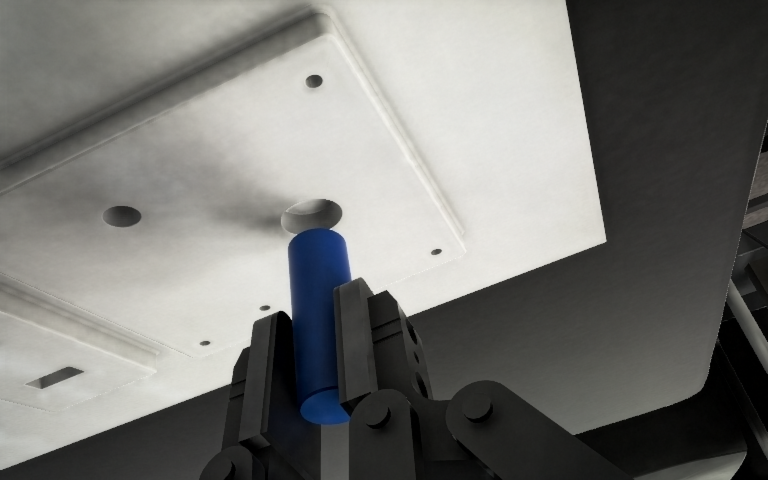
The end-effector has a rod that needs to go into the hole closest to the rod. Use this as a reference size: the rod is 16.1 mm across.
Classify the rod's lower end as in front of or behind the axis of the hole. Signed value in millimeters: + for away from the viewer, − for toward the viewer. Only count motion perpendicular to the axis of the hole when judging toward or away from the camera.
0.4
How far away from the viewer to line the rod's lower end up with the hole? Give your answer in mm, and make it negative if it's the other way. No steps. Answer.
-0.4
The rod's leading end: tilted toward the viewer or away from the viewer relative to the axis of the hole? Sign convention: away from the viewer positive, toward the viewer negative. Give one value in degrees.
12.3
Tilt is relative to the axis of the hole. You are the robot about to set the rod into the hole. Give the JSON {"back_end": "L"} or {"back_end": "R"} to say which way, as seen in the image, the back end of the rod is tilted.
{"back_end": "L"}
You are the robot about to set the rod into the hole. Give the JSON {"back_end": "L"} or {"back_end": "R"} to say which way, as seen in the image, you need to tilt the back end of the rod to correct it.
{"back_end": "R"}
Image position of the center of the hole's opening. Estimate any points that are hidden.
(311, 218)
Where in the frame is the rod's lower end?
(317, 248)
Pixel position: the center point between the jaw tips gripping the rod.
(327, 342)
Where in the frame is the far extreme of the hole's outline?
(315, 234)
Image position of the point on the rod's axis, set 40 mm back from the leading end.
(330, 372)
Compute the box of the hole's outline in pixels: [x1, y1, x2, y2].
[281, 199, 342, 235]
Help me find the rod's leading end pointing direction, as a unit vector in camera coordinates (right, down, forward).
[-0.15, -0.71, 0.69]
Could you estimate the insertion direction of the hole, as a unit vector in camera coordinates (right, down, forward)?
[-0.22, -0.83, 0.51]
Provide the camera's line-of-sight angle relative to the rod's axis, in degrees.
46.2°
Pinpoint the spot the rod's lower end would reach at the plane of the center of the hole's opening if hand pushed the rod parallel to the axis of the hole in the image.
(311, 218)
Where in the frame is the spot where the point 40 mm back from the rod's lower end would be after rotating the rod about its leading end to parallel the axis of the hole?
(345, 385)
